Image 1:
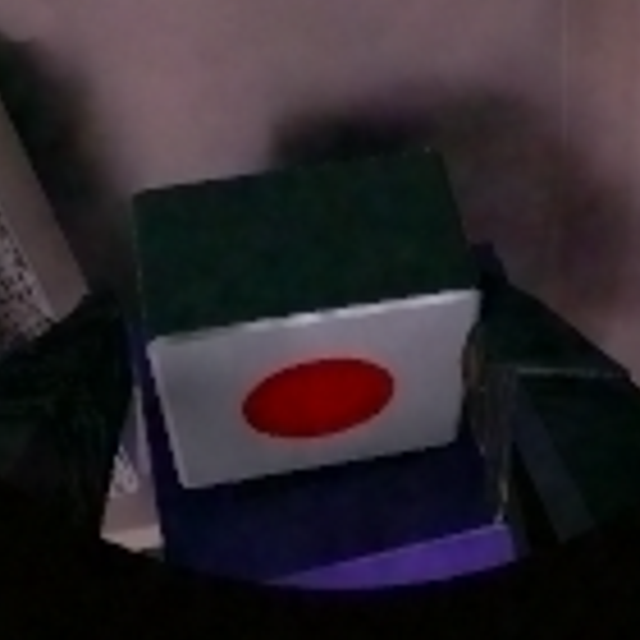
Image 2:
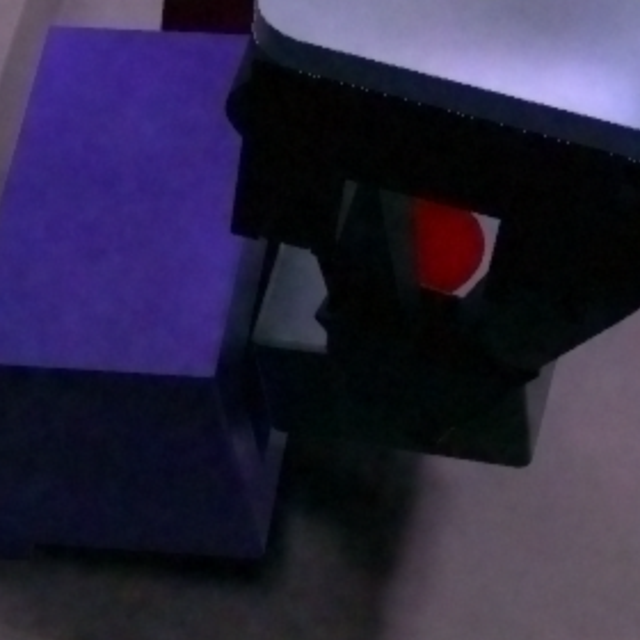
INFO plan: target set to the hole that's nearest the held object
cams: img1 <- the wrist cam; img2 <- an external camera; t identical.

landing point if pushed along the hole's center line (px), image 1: [309, 407]
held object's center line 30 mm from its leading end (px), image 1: [298, 273]
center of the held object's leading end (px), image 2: [291, 279]
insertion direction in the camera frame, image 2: [-0.99, -0.06, 0.10]
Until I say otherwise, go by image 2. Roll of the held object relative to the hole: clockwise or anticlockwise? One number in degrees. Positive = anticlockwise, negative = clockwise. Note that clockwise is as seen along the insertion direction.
-2
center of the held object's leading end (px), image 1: [308, 402]
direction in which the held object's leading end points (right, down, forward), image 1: [0.01, 0.55, 0.84]
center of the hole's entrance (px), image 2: [275, 306]
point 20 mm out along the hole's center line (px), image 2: [421, 314]
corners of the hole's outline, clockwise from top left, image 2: [287, 144], [308, 241], [262, 469], [239, 378]
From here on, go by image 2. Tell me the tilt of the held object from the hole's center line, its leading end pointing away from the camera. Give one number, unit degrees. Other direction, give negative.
+2
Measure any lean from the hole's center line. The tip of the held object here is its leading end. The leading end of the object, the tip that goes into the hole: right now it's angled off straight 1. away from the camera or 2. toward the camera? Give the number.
1
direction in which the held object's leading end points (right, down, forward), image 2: [-0.98, -0.12, 0.14]
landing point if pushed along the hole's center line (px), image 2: [282, 278]
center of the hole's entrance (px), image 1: [346, 401]
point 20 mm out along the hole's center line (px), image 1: [332, 323]
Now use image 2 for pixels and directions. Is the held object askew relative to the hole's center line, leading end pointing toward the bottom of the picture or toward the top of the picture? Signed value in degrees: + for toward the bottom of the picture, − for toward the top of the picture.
-3
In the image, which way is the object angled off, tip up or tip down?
Tip up
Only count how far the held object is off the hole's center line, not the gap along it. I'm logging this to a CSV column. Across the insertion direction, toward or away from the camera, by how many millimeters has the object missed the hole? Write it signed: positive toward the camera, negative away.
-3.3
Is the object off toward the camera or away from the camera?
away from the camera
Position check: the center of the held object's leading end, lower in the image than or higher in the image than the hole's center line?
higher
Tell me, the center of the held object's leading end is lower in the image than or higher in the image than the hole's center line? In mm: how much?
higher, 3.8 mm
